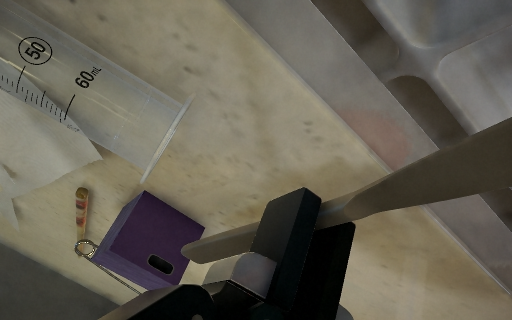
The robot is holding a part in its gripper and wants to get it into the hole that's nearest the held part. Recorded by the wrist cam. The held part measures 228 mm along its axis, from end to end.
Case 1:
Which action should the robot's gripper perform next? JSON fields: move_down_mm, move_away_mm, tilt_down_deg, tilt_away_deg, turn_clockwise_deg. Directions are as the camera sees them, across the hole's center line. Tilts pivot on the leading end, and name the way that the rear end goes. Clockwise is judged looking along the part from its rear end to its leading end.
{"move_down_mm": 0.2, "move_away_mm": -5.5, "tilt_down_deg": 0, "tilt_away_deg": 0, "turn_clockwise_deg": 0}
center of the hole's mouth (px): [160, 264]
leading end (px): [190, 255]
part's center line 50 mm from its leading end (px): [237, 241]
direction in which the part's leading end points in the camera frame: [-0.54, 0.32, 0.78]
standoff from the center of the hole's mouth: 30.7 mm
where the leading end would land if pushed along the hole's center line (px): [169, 261]
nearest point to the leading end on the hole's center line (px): [181, 258]
